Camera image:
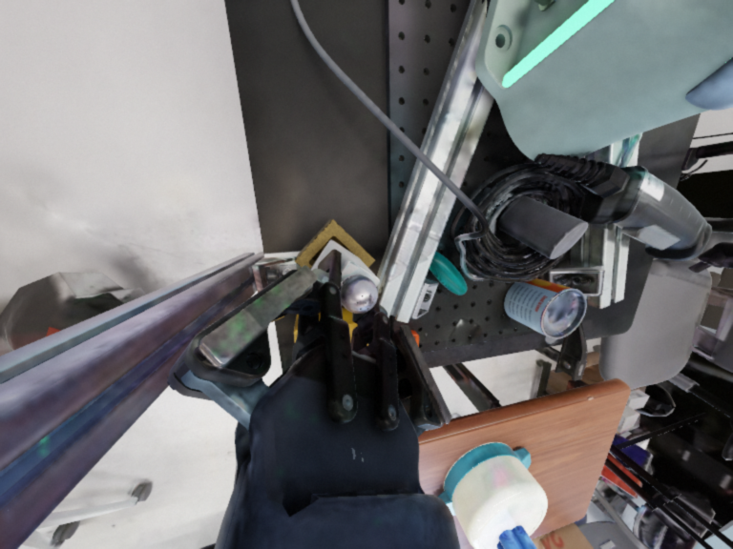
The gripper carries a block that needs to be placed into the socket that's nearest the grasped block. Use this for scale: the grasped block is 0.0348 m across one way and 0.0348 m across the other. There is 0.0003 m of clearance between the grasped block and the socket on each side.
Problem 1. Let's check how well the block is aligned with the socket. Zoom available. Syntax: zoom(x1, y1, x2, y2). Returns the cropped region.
zoom(280, 210, 380, 310)
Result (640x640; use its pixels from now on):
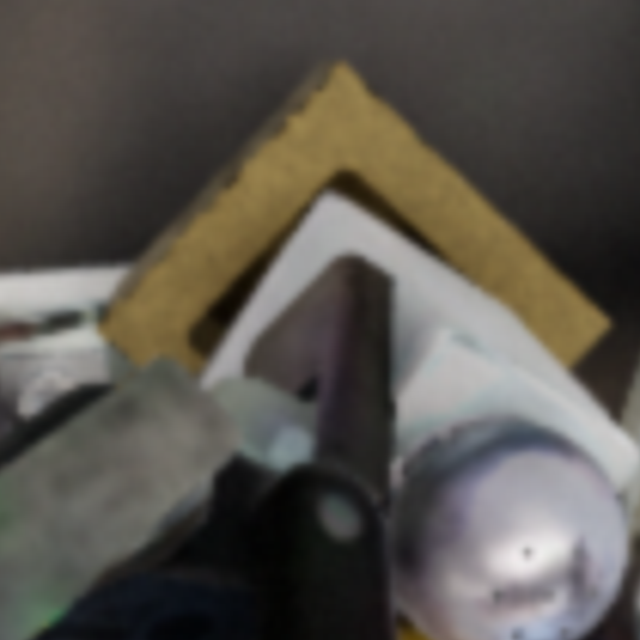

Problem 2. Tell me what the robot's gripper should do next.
Swing the block's back end 8° left and 5° toward the top of the picture, pivoting on its leading end. Roll it 8° clockwise, as seen from its back end. Move the block 1.0 mm toward the top of the picture. Then push it straight in.
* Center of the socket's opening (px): (352, 330)
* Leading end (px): (355, 349)
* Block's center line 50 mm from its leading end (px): (456, 479)
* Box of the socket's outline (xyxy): [180, 161, 516, 488]
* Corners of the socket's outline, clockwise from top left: (345, 161), (516, 322), (359, 488), (180, 338)
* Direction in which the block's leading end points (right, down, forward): [-0.35, -0.33, 0.87]

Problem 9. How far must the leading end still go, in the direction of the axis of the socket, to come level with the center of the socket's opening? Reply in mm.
Can't tell exactly when looking along the axis: probably 2 to 24 mm. A side view would help.
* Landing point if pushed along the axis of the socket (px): (351, 336)
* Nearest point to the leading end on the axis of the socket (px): (357, 342)
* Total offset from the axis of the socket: 1.1 mm
